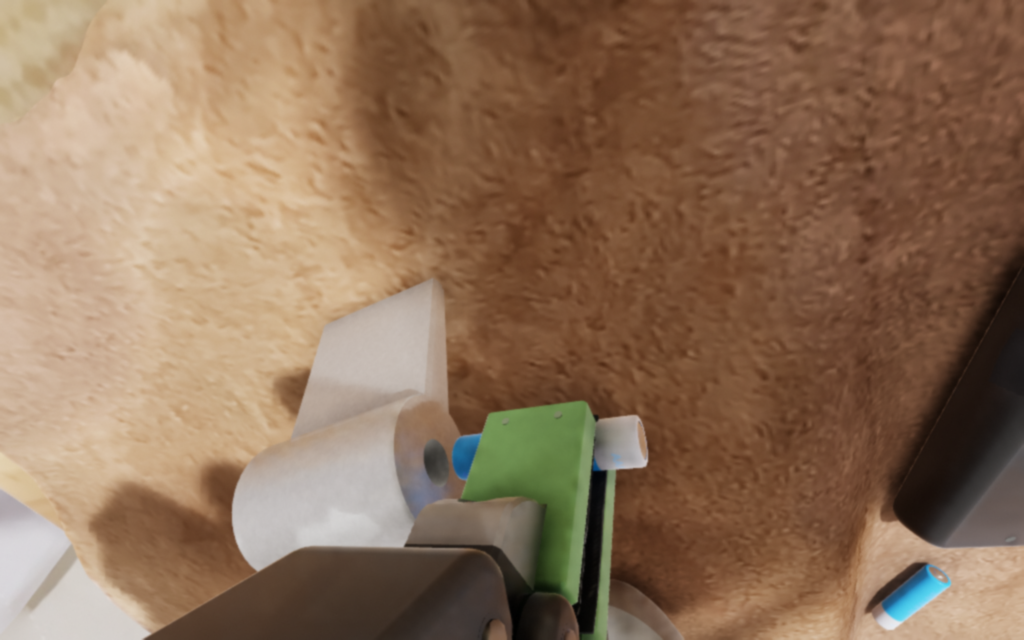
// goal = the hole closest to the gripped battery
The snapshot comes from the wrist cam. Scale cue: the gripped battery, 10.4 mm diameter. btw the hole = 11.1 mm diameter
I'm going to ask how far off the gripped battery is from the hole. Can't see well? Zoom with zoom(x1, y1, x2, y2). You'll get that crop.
zoom(400, 410, 500, 510)
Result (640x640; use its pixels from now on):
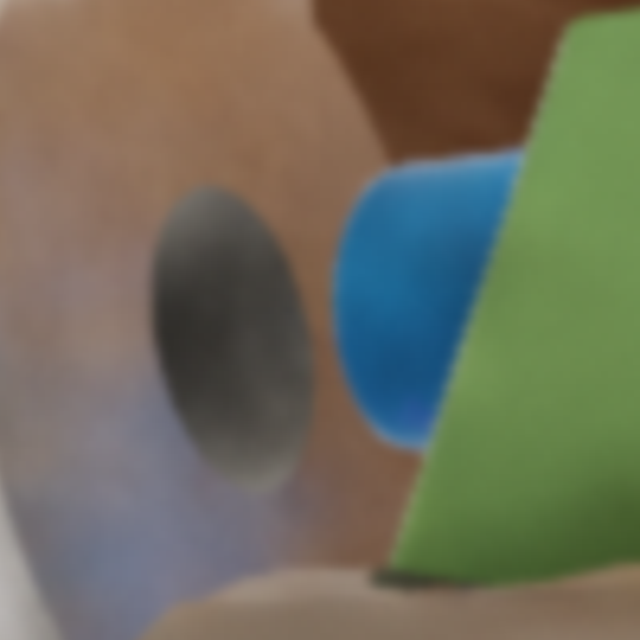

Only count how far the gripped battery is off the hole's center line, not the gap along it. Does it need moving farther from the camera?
No.

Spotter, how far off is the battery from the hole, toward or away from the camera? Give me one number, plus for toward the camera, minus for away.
-4 mm

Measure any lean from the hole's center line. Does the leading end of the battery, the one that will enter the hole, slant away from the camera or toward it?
away

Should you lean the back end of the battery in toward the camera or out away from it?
away
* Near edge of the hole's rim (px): (158, 358)
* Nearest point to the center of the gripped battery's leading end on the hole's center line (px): (320, 309)
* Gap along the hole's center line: 4 mm
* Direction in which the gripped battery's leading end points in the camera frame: [-0.89, 0.21, 0.40]
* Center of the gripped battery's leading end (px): (377, 309)
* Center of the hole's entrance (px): (236, 335)
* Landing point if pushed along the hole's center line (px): (295, 333)
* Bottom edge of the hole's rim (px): (272, 488)
